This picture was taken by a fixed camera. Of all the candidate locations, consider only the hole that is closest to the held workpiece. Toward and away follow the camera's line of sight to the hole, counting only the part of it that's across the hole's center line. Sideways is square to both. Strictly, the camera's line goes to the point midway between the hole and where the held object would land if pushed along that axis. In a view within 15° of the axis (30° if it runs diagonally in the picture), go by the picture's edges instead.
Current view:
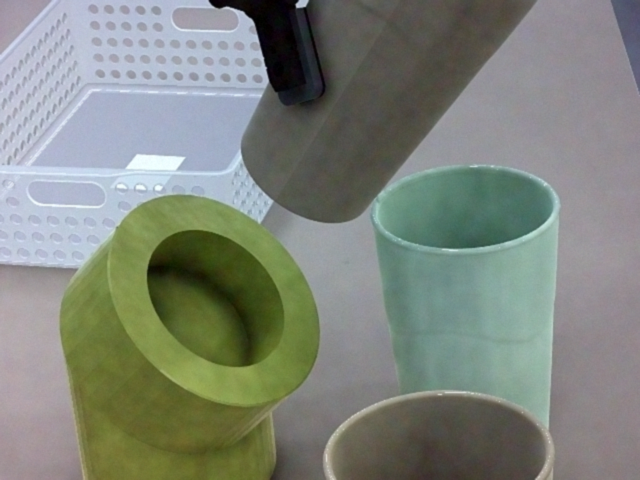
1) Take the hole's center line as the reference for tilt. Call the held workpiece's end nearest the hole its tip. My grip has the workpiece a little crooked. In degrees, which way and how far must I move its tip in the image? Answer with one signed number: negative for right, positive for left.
9°
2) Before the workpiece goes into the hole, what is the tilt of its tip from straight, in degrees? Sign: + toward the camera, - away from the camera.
+5°
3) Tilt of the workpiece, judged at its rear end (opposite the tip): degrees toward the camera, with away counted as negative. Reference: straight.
-5°
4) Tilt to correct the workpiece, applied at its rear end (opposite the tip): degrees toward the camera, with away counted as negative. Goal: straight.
5°
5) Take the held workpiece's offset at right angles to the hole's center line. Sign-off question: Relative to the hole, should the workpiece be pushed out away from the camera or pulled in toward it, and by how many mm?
In toward the camera, 3.7 mm
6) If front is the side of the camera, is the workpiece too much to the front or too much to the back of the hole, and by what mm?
Too much to the back, 3.7 mm.
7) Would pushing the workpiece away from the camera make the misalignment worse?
Yes
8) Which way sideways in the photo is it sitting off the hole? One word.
left
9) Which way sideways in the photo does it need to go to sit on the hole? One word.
right
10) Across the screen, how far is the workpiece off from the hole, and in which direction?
12.0 mm to the left
